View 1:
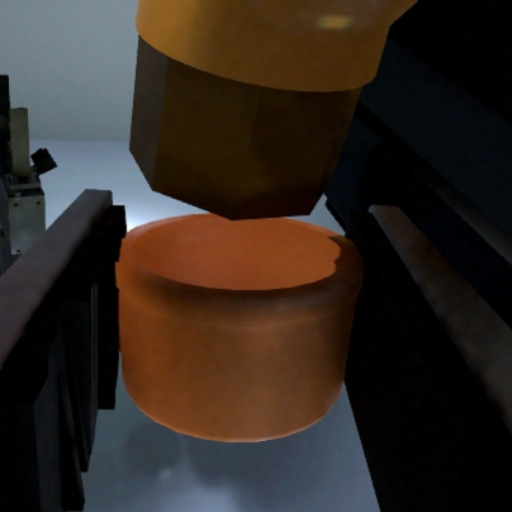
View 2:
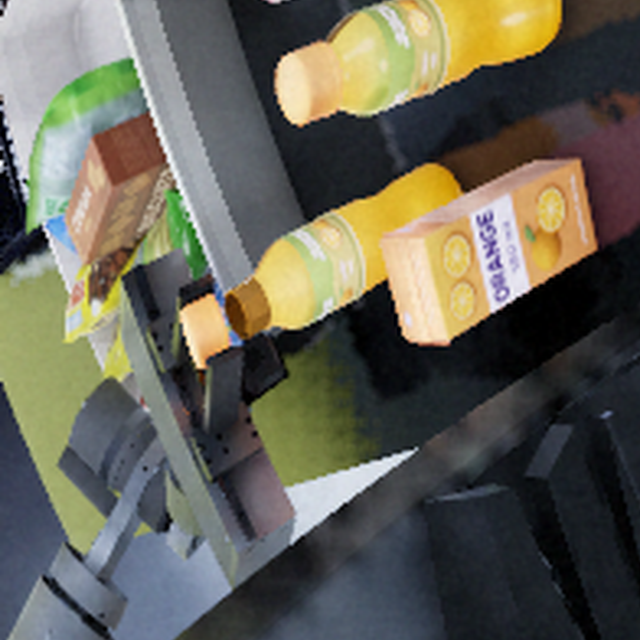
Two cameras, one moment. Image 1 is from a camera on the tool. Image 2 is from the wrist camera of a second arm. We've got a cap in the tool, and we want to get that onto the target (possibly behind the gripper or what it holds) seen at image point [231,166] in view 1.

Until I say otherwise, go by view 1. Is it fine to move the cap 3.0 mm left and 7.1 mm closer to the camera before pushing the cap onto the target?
No. That move goes the wrong way. Tilt the cap's back end 10° left and 14° farther from the camera, pivoting on its leading end. Shift the cap 3.0 mm left and 7.1 mm farther from the camera. Then slide it straight on.
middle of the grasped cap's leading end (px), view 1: (237, 247)
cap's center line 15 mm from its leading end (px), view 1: (232, 352)
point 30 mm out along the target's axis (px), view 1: (194, 335)
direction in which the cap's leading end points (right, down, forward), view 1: [0.02, -0.91, -0.42]
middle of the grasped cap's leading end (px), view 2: (220, 324)
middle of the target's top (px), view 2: (236, 315)
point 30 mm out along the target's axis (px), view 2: (193, 341)
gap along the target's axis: 7.0 mm
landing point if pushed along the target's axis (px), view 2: (230, 318)
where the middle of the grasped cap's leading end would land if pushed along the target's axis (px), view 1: (249, 199)
